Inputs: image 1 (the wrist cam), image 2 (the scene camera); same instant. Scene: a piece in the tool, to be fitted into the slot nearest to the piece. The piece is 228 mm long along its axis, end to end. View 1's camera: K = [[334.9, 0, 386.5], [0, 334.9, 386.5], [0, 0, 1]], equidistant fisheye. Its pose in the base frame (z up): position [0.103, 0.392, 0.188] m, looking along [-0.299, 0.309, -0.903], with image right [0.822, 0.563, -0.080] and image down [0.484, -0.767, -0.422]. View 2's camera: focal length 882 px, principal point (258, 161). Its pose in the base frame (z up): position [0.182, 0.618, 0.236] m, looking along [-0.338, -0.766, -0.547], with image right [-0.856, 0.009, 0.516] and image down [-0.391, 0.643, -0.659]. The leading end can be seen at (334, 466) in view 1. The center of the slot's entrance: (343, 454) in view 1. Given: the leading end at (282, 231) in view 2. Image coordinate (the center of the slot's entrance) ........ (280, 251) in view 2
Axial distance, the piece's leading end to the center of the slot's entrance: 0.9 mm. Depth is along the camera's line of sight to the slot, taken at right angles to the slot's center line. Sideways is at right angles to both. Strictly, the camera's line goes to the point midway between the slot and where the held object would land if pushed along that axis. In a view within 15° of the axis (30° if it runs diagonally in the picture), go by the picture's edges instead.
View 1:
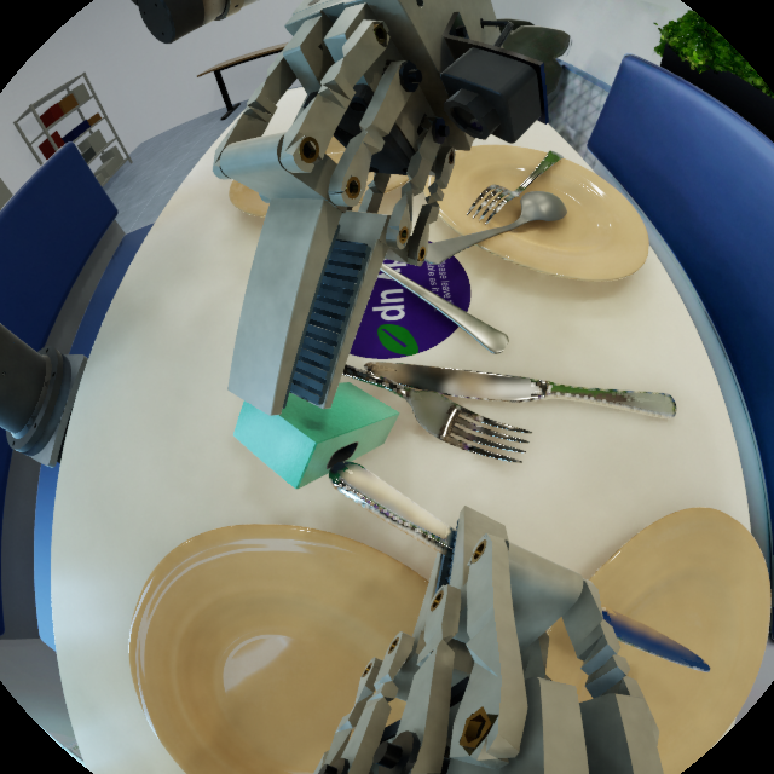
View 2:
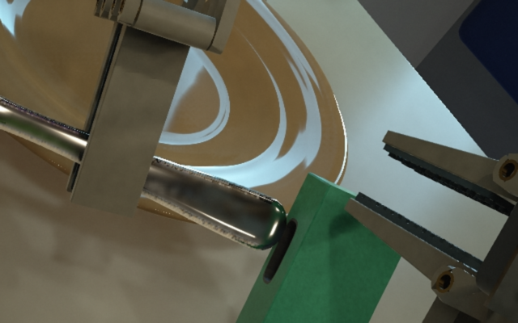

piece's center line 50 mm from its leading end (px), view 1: (437, 534)
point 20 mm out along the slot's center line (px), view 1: (382, 480)
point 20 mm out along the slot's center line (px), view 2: (230, 230)
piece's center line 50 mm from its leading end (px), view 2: (153, 177)
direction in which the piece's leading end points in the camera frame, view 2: [0.86, 0.39, 0.33]
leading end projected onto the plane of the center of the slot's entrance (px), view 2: (284, 232)
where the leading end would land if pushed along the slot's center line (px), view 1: (332, 465)

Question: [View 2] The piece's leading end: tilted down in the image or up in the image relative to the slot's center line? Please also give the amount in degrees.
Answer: 0°

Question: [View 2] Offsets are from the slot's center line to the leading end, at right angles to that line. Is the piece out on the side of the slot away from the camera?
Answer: Yes

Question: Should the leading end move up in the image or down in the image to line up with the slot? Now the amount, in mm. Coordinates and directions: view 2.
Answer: down, 6.6 mm

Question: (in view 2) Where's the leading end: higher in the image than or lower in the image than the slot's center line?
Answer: higher

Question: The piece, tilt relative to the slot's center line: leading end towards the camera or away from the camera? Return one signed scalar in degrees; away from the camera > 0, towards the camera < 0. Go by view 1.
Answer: 0

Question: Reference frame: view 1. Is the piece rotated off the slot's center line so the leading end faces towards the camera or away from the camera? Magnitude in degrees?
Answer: 0°
